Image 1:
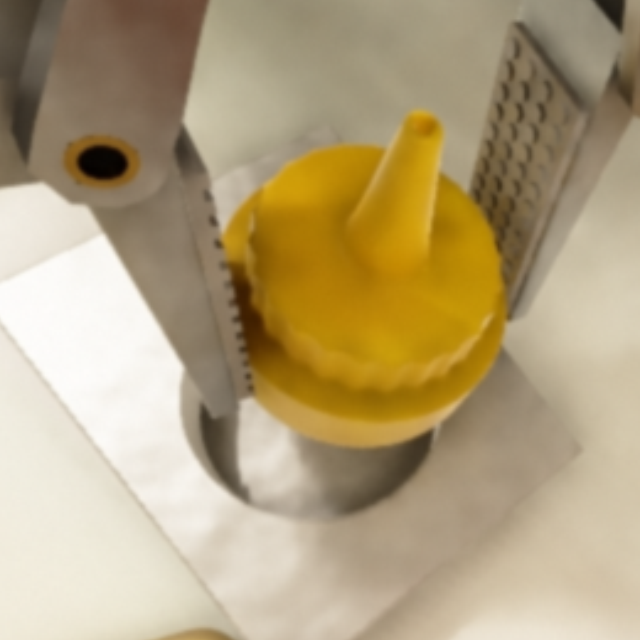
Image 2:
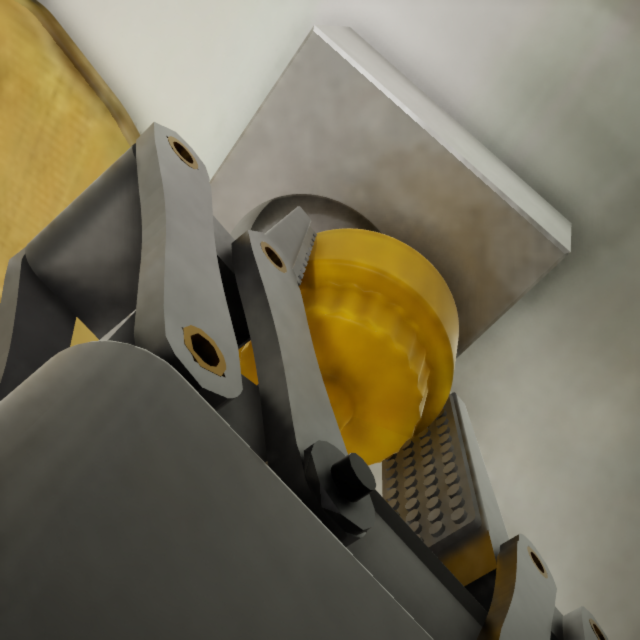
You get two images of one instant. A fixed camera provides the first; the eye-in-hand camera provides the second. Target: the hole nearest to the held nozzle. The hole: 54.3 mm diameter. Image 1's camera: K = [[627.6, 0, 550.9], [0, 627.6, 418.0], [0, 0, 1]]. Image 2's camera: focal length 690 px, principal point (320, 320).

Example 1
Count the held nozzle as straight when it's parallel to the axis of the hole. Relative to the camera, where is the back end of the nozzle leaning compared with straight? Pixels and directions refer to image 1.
Away from the camera
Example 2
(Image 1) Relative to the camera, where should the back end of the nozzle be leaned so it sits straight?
Toward the camera
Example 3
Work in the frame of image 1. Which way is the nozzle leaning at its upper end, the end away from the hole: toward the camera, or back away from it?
Back away from it
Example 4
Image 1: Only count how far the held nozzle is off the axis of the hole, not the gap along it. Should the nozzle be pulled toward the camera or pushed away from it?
pulled
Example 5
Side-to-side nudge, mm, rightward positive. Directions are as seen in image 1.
-11 mm
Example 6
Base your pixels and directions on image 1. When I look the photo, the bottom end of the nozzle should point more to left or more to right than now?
right
